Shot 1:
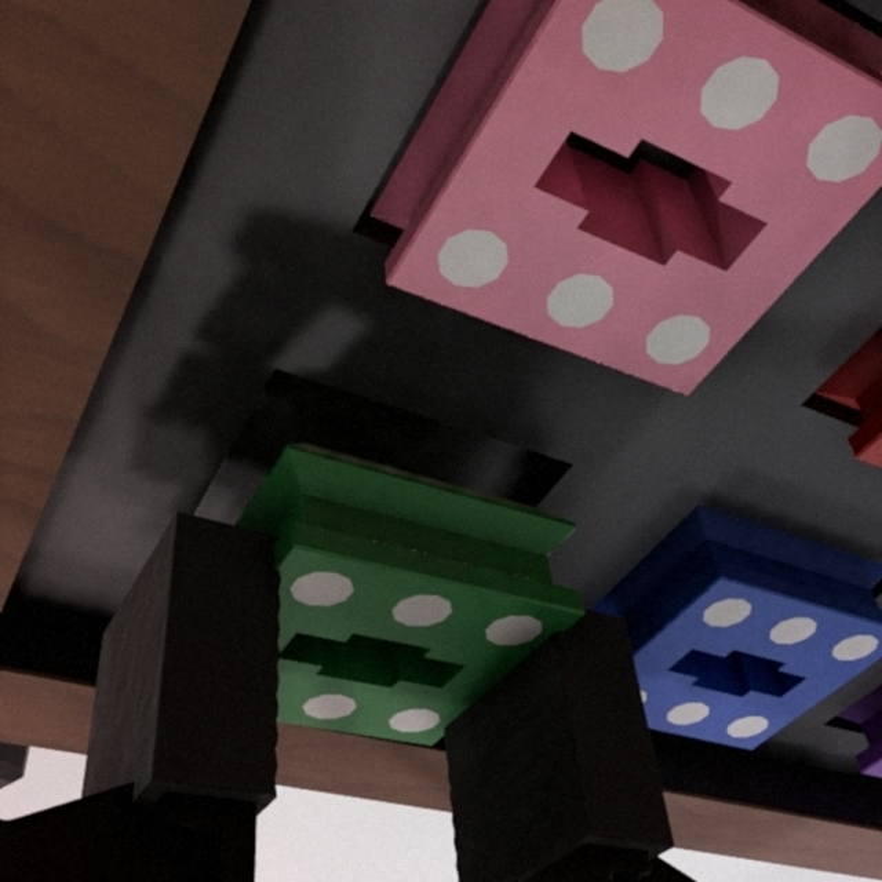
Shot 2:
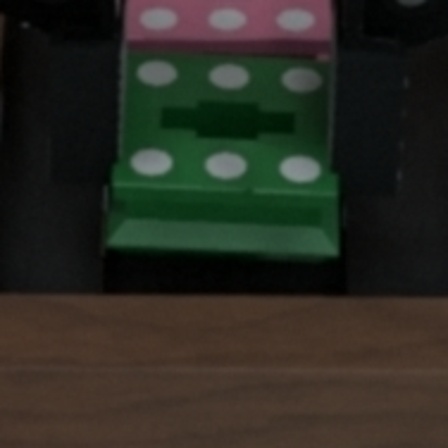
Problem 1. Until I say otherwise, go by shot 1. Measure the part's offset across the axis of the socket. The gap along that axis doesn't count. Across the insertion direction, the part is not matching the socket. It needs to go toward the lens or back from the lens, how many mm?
Back from the lens, 0.8 mm.
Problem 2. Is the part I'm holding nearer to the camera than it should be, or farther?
It's nearer than it should be.
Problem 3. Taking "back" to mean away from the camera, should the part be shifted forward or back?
back
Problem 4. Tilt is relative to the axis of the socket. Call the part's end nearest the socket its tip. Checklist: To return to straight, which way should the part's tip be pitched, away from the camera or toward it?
The tip should be pitched 3.6° away from the camera.
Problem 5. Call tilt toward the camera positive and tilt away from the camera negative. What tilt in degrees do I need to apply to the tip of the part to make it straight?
-3.6°
